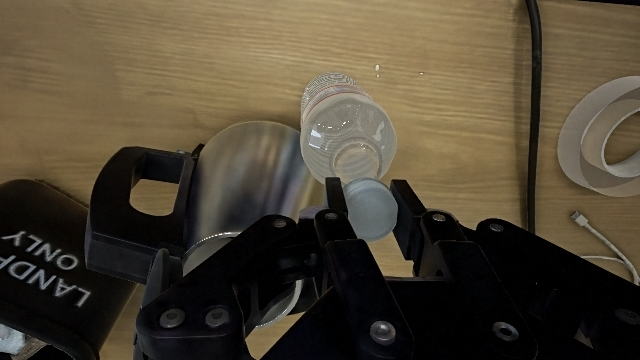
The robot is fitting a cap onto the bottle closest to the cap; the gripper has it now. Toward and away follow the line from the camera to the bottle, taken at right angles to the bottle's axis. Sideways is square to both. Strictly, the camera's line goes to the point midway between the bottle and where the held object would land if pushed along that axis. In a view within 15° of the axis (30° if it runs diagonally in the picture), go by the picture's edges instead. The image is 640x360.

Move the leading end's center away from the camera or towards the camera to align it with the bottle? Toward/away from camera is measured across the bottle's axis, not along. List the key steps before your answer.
Leading end at [364, 206], bottle at [358, 170]
Gap along the axis ≈ 28.4 mm
Pushed straight on, it lands at [356, 182]
Its miss has a component of 11.1 px away from the camera
Scale that way ≈ 1.68 px/mm
Offset = 11.1 / 1.68 = 6.6 mm
So: Towards
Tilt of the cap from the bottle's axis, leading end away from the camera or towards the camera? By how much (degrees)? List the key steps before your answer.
If it were straight, the cap would be seen about 29° from end-on
It's seen about 21° from end-on
Its rear end leans 29 - 21 = 8° towards the camera, so its leading end points away from the camera
So: Away, 8°
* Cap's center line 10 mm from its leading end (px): [368, 213]
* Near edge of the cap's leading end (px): [354, 179]
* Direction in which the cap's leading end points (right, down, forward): [-0.05, -0.25, 0.97]
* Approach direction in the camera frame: [-0.05, -0.39, 0.92]
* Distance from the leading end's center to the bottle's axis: 7.5 mm
